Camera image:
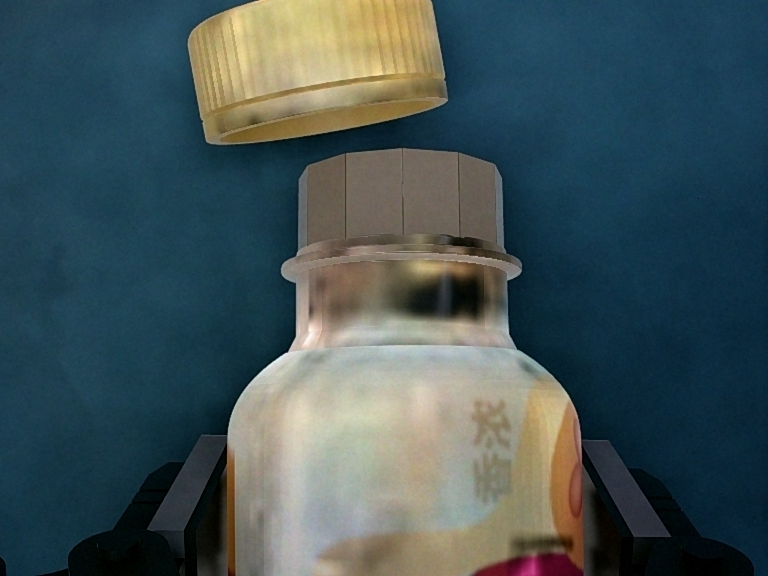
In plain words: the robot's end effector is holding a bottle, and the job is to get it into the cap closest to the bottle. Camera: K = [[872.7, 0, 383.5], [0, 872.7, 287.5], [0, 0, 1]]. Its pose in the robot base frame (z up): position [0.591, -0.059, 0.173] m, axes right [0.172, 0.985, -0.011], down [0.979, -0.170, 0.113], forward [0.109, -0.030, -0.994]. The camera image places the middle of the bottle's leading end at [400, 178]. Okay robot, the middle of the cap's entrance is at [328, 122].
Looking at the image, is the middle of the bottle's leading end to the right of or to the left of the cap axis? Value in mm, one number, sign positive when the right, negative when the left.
+10.2
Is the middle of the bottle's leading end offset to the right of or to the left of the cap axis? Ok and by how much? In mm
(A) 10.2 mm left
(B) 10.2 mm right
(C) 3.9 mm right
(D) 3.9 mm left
B
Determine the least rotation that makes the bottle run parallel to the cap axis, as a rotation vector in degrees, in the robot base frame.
[0, 15, 9]
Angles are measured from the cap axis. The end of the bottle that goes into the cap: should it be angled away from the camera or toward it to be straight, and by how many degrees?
Toward the camera, 15°
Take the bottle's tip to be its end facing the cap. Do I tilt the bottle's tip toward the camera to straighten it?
Yes.
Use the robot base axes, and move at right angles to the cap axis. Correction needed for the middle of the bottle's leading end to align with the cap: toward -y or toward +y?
-y
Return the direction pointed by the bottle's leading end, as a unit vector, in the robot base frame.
[-0.95, 0.15, -0.26]
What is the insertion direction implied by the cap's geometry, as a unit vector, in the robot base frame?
[-1.00, 0.00, 0.00]
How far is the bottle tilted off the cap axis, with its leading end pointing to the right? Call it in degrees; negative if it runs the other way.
+9
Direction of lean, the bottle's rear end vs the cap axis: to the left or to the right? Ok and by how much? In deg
left, 9°
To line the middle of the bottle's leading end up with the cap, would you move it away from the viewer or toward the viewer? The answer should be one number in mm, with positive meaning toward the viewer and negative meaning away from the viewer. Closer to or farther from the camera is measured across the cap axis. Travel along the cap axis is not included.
+3.8
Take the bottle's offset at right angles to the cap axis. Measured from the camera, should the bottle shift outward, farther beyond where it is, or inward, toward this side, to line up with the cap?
Inward
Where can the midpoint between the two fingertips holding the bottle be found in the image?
[403, 495]
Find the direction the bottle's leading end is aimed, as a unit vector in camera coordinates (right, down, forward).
[-0.01, -0.99, 0.15]
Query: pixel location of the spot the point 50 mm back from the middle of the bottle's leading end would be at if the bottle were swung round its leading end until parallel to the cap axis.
[449, 462]
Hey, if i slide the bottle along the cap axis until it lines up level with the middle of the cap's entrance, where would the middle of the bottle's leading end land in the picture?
[389, 114]
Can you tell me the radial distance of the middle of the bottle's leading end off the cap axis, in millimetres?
10.9 mm
